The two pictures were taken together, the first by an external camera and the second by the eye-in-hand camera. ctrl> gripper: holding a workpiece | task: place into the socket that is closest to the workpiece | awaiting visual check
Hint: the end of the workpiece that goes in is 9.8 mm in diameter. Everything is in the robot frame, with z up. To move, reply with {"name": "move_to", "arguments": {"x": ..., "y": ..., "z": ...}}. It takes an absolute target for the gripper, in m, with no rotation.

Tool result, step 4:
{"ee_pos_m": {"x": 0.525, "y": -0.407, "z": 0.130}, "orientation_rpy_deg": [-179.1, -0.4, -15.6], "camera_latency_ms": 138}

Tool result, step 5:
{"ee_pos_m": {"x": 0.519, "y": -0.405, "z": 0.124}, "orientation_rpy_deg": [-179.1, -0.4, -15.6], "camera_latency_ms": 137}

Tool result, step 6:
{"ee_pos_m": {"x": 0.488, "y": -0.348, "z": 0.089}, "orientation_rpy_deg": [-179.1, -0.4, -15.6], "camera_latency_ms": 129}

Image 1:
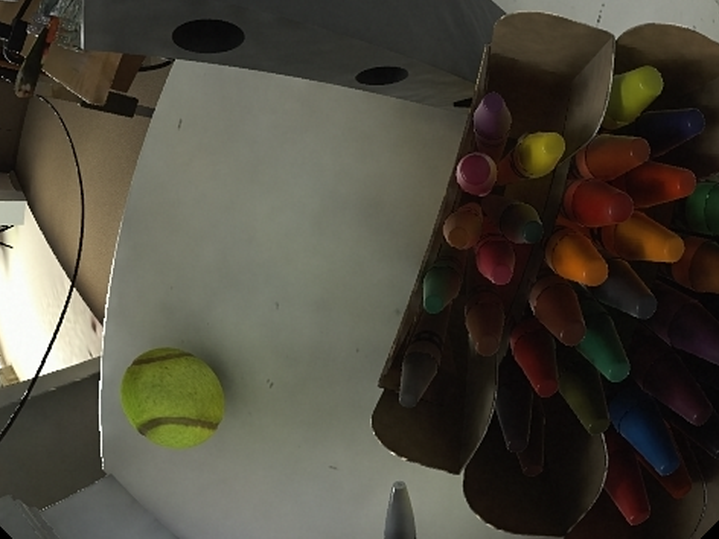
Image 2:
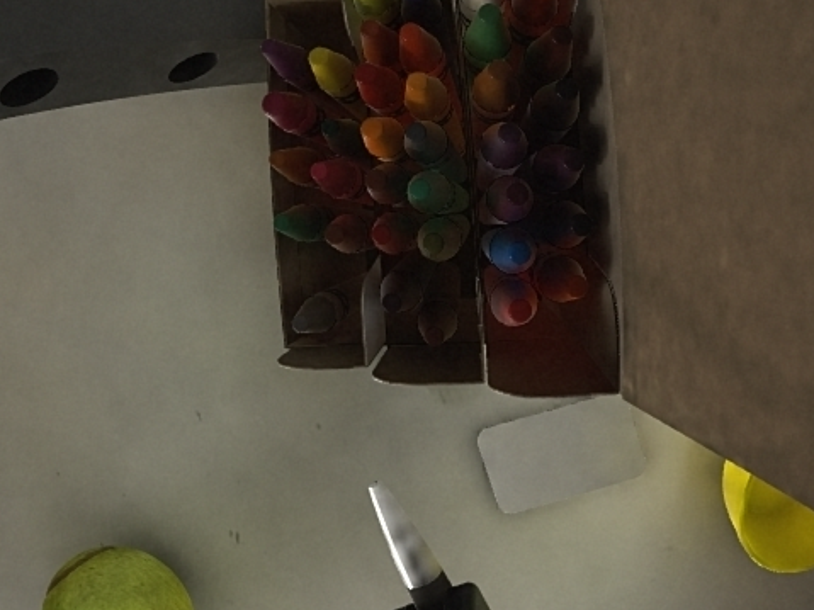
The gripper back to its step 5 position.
{"name": "move_to", "arguments": {"x": 0.519, "y": -0.405, "z": 0.124}}
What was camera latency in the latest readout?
129 ms
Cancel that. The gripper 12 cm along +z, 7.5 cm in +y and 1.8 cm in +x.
{"name": "move_to", "arguments": {"x": 0.506, "y": -0.273, "z": 0.209}}
